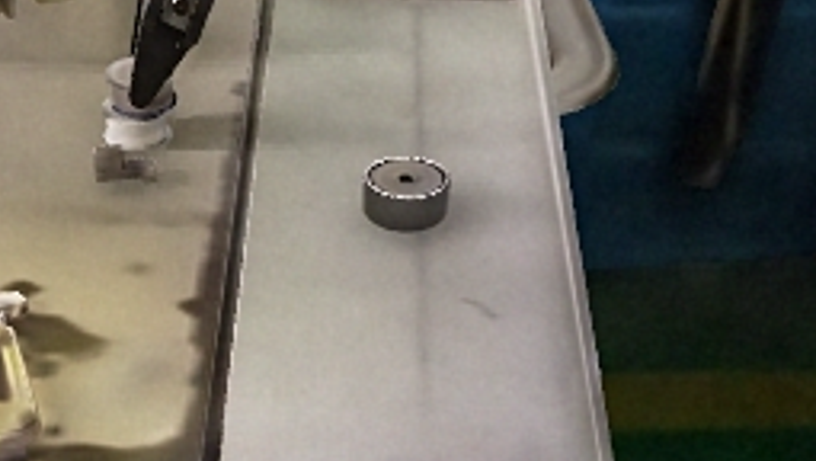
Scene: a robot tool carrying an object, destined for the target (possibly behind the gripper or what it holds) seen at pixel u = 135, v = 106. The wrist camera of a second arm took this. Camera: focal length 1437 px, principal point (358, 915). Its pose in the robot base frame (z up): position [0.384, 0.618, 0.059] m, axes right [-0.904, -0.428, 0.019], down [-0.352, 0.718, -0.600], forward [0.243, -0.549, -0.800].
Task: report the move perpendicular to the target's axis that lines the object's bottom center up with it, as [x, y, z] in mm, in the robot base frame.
[3.4, 0.9, 0.0]
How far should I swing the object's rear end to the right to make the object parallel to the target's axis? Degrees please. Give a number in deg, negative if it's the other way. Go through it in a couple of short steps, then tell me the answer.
Bottom at (143, 101)
10 mm back along its center line: (140, 73)
If it were straight, that would be at (140, 73)
The difference has a component of 0.9 px to the left
At about 2.71 px/mm, that's 0.9 / 2.71 = 0.3 mm
Its rear end leans asin(0.3 / 10) = 2° that way, so its bottom points to the right
=> 2
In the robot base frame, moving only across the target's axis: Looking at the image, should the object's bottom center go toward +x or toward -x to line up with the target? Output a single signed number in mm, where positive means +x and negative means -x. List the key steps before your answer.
Move to the right ≈ -3.3 mm, along [-0.84, -0.55, 0.00]
Move away from the viewer ≈ 1.1 mm, along [0.55, -0.84, 0.00]
x: -3.3 × -0.84 + 1.1 × 0.55 = 3.4 mm
=> 3.4
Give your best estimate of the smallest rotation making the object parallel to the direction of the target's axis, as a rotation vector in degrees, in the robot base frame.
[2, -1, 0]
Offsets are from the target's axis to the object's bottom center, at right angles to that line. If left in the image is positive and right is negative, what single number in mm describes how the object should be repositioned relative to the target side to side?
+3.3 mm
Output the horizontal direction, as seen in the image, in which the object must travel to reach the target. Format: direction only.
left
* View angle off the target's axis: 66°
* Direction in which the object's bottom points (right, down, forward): [0.01, 0.58, 0.82]
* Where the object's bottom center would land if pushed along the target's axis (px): (144, 107)
